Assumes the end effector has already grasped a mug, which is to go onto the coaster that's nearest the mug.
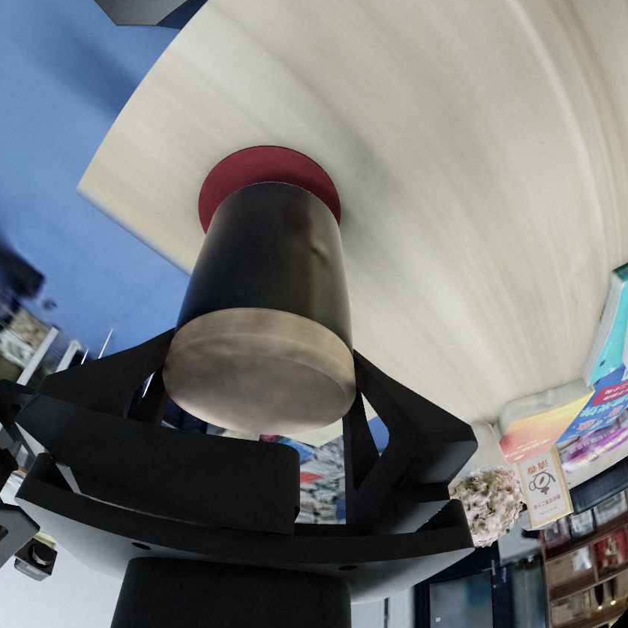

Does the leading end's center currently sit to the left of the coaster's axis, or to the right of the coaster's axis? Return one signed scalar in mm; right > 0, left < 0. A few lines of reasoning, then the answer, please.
Leading end at [274, 240], coaster at [269, 215]
Gap along the axis ≈ 21.5 mm
Pushed straight on, it lands at [276, 223]
Its miss has a component of 8.1 px right
Scale that way ≈ 1.55 px/mm
Offset = 8.1 / 1.55 = 5.2 mm
Answer: 5.2
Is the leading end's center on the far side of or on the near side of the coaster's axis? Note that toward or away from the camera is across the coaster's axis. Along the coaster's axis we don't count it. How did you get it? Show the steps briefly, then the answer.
Leading end at [274, 240], coaster at [269, 215]
Gap along the axis ≈ 21.5 mm
Pushed straight on, it lands at [276, 223]
Its miss has a component of 7.4 px to the far side
Scale that way ≈ 1.35 px/mm
Offset = 7.4 / 1.35 = 5.5 mm
Answer: far side
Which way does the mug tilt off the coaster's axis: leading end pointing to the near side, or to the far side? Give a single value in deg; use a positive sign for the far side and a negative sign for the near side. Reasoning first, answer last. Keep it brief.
Leading end at [274, 240]
50 mm back along its center line: [268, 302]
If it were straight, that would be at [268, 295]
The difference has a component of 7.0 px to the far side
At about 1.54 px/mm, that's 7.0 / 1.54 = 4.5 mm
Its back end leans asin(4.5 / 50) = 5° that way, so its leading end points to the near side
Answer: -5
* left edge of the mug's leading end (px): [208, 233]
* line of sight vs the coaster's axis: 27 degrees
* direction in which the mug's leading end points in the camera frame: [0.10, -0.72, 0.69]
